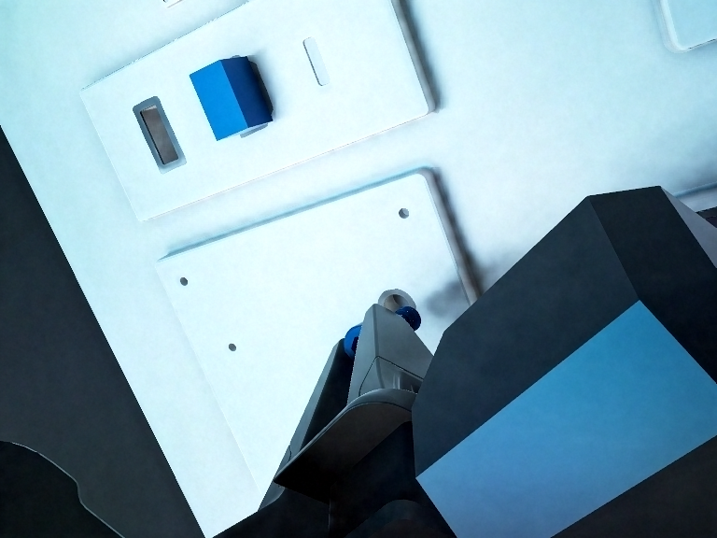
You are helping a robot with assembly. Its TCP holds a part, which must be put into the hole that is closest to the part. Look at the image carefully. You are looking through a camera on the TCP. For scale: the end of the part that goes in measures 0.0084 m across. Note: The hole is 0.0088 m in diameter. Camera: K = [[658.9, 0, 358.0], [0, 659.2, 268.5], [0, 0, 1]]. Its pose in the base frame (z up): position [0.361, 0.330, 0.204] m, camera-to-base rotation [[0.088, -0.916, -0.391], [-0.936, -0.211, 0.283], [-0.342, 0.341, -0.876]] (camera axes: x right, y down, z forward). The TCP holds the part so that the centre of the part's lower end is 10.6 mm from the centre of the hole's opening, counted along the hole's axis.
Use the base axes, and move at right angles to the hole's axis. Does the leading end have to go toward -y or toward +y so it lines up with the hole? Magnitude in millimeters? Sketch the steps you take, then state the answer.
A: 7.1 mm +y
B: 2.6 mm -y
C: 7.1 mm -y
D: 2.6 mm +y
Move to the right ≈ -7.3 mm, along [0.09, -1.00, 0.00]
Move toward the bottom of the picture ≈ 1.7 mm, along [-1.00, -0.09, 0.00]
y: -7.3 × -1.0 + 1.7 × -0.09 = 7.1 mm
So: A

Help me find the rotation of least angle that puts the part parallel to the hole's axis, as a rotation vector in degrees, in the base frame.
[12, -5, 0]

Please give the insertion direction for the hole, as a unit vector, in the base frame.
[0.00, 0.00, -1.00]

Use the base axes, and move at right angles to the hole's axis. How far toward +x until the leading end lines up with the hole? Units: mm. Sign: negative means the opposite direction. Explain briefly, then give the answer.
Move to the right ≈ -7.3 mm, along [0.09, -1.00, 0.00]
Move toward the bottom of the picture ≈ 1.7 mm, along [-1.00, -0.09, 0.00]
x: -7.3 × 0.09 + 1.7 × -1.0 = -2.4 mm
So: -2.4

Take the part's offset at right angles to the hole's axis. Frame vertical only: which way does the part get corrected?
Toward the bottom
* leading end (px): x=409, y=318
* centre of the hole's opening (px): x=396, y=306
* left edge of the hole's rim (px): x=383, y=304
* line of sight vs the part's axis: 32 degrees
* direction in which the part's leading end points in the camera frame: [0.52, -0.21, 0.83]
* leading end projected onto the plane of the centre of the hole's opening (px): x=418, y=305
